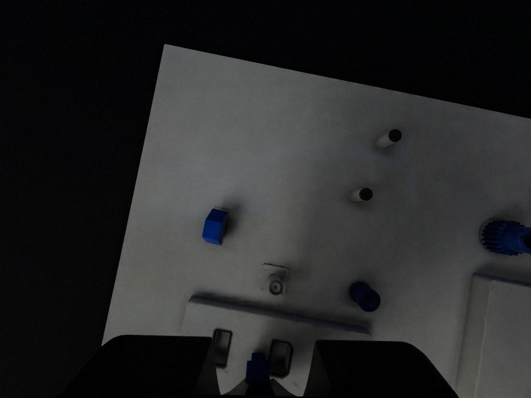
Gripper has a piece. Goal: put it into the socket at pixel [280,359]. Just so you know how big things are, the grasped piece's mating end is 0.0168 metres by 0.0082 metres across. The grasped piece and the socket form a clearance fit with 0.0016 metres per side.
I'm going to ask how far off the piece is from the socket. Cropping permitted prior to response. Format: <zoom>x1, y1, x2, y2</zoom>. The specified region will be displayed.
<zoom>190, 288, 300, 398</zoom>
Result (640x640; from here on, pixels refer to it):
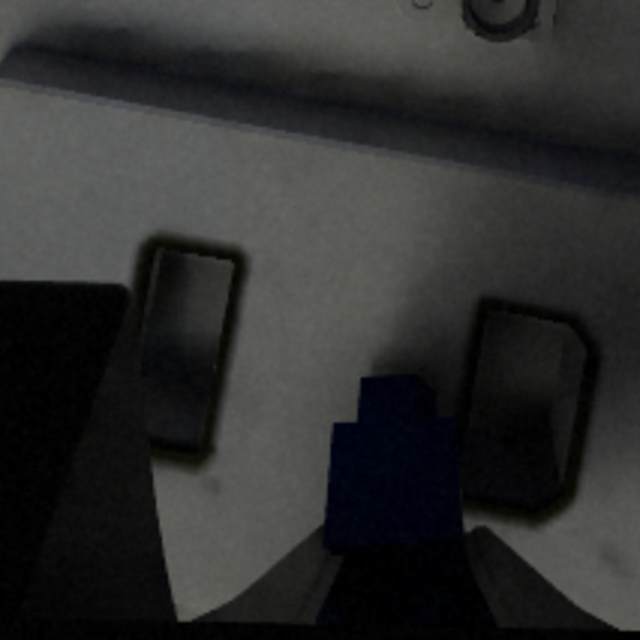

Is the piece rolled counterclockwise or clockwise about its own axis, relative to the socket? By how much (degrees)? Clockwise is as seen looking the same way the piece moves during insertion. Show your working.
Across its leading end, its midline runs from [364, 457] to [440, 452]
Matched to the socket, that would run from [364, 448] to [440, 461]
So it's rolled about 14° counterclockwise
=> 14° counterclockwise

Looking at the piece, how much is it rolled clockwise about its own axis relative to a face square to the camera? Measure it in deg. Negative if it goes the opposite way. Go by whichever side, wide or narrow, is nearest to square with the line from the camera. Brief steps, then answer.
Across its leading end, its midline runs from [364, 457] to [440, 452]
Square to the camera, that would run from [364, 454] to [440, 455]
So it's rolled about 4° counterclockwise
=> -4

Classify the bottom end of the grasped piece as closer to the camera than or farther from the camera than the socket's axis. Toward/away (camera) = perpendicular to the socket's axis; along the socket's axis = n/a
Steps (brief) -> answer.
Leading end at [402, 455], socket at [524, 413]
Gap along the axis ≈ 1.8 mm
Pushed straight in, it lands at [402, 443]
Its miss has a component of 19.4 px farther from the camera
Scale that way ≈ 9.67 px/mm
Offset = 19.4 / 9.67 = 2.0 mm
=> Farther

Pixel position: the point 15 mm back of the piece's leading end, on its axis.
[400, 568]

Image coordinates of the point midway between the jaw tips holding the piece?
[396, 570]

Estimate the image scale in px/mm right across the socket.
9.4

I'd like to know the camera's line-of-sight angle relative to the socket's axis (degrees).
33

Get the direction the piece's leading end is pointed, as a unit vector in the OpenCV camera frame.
[-0.02, 0.02, 1.00]

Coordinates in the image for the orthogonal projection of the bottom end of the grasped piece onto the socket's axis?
[525, 425]
